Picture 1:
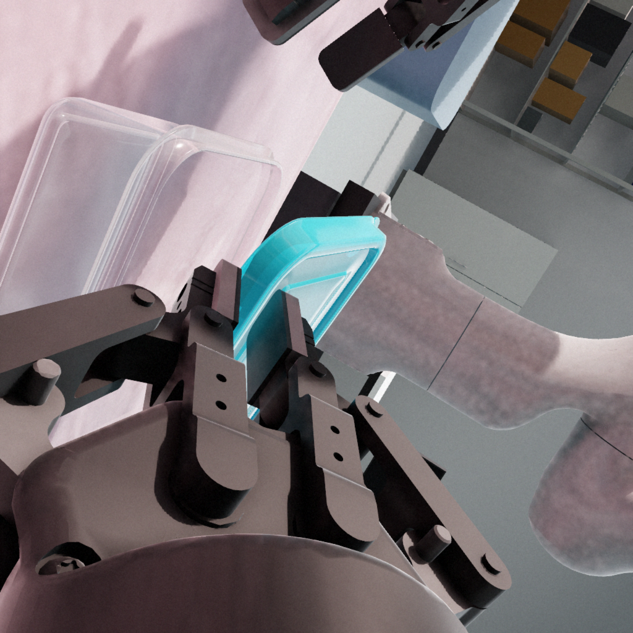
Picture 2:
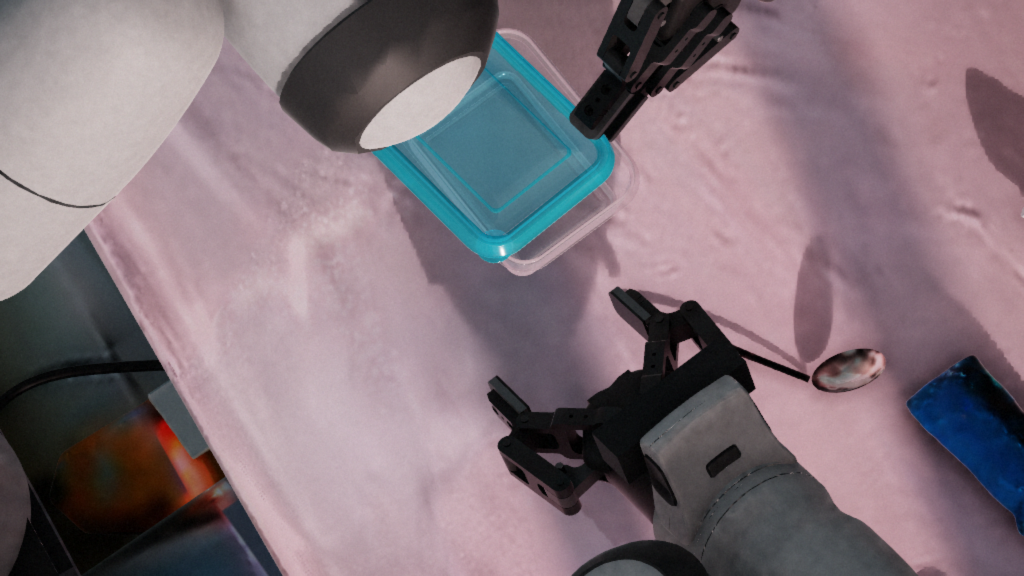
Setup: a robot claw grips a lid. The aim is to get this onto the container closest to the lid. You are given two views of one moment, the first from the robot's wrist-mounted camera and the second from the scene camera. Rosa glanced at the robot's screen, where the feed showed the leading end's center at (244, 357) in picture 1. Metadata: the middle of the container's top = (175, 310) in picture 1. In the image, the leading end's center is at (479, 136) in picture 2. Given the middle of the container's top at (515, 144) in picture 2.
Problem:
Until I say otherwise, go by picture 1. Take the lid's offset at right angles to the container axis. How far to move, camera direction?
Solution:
23.0 mm toward the camera.
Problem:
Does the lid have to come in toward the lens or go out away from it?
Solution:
in
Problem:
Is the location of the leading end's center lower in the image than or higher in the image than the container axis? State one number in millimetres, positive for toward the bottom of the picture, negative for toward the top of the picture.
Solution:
0.9
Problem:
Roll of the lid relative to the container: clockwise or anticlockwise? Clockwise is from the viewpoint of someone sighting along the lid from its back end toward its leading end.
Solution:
anticlockwise
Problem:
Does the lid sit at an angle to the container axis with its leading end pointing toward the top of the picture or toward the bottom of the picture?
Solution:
up
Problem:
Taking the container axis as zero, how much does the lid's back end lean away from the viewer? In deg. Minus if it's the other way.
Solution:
-1
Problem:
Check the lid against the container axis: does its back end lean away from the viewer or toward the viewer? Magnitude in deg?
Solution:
1 deg toward
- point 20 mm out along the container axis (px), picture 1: (216, 336)
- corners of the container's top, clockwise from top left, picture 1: (180, 137), (293, 164), (172, 411), (26, 493)
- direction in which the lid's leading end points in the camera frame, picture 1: [-0.74, -0.64, 0.23]
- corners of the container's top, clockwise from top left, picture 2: (383, 108), (513, 16), (649, 180), (518, 276)
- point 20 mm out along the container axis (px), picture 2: (516, 133)
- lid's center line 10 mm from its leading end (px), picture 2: (479, 127)
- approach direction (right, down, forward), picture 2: [-0.03, 0.29, 0.96]
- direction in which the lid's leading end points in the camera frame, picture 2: [-0.01, 0.45, 0.89]
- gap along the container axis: 28.0 mm
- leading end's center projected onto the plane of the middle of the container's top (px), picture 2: (478, 152)
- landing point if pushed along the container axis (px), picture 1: (190, 322)
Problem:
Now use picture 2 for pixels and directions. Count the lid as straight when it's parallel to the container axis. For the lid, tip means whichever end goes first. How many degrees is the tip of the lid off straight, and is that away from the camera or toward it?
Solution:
9°, toward the camera
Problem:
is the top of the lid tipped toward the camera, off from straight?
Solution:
no
